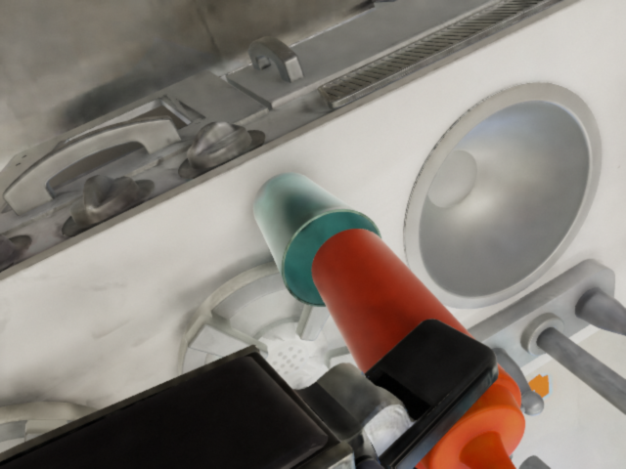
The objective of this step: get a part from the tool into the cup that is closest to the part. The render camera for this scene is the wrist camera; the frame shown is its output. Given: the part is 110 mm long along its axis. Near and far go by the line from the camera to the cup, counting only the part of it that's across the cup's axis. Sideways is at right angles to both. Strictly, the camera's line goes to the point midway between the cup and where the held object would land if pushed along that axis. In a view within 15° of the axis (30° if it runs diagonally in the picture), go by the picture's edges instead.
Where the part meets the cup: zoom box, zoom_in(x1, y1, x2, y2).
zoom_in(210, 79, 600, 469)
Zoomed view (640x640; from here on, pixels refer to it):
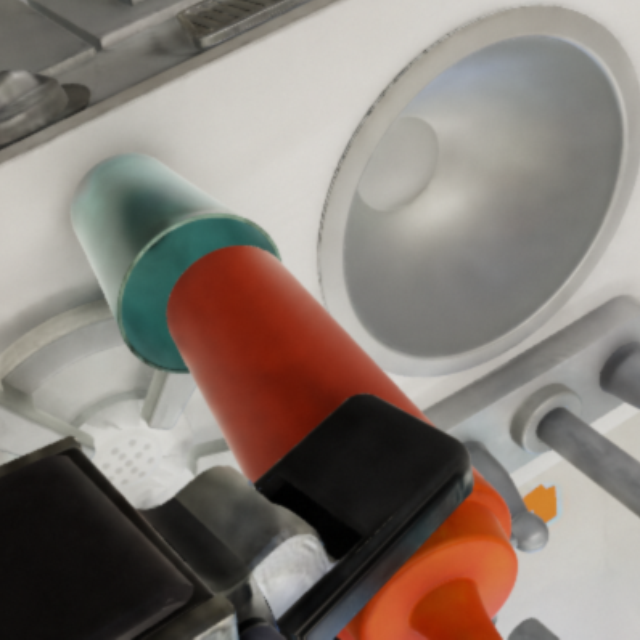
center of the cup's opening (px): (203, 297)
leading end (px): (228, 303)
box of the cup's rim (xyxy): [121, 218, 279, 370]
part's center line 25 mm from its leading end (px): (267, 357)
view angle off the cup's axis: 37°
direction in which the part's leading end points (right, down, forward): [-0.28, -0.44, 0.85]
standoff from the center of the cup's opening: 5 mm
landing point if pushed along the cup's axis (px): (220, 293)
